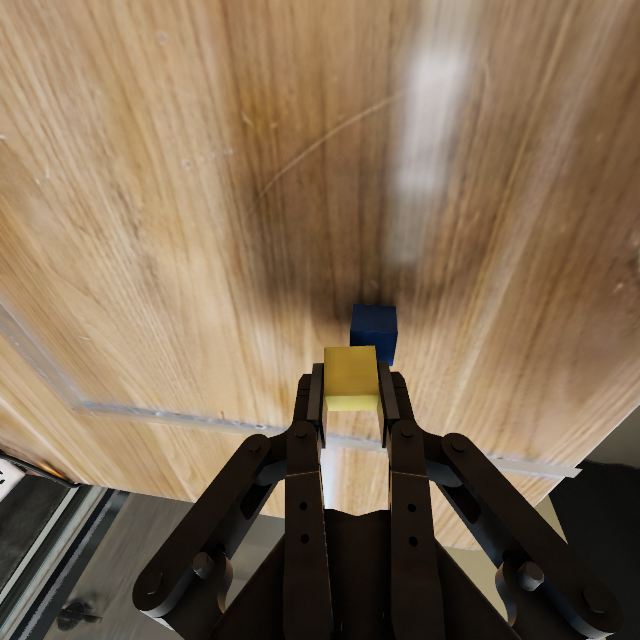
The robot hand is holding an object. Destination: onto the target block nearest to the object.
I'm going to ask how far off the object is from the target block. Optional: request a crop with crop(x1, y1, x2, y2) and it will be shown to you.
crop(250, 310, 390, 450)
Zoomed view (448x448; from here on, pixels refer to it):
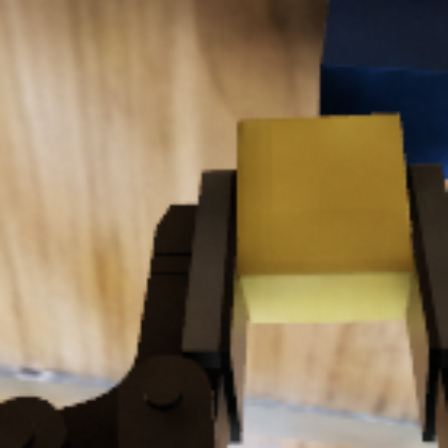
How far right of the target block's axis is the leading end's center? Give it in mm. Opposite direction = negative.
-12
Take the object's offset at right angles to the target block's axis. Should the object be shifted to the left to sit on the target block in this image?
No
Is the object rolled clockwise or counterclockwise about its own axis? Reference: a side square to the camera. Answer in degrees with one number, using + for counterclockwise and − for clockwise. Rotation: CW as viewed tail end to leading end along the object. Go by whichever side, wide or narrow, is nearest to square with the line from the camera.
0
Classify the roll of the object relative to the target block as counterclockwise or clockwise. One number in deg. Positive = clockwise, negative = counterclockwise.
-2
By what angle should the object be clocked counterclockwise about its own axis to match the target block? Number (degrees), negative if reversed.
-2
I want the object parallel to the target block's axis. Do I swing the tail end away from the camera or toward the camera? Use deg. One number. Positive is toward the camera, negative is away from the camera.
20
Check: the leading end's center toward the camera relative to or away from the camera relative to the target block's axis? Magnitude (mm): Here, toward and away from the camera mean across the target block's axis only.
1 mm away
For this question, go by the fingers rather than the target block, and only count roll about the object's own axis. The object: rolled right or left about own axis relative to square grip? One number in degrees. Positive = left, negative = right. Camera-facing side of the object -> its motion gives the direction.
0
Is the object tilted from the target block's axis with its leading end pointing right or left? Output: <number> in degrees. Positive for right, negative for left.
-7
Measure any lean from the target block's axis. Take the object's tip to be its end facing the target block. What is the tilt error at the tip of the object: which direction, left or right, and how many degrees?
Left, 7°
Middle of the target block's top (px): (390, 125)
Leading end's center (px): (319, 149)
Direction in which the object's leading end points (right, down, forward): [0.01, -0.85, 0.53]
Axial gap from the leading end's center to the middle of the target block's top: 7 mm
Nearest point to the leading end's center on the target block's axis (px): (389, 153)
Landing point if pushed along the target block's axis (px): (322, 122)
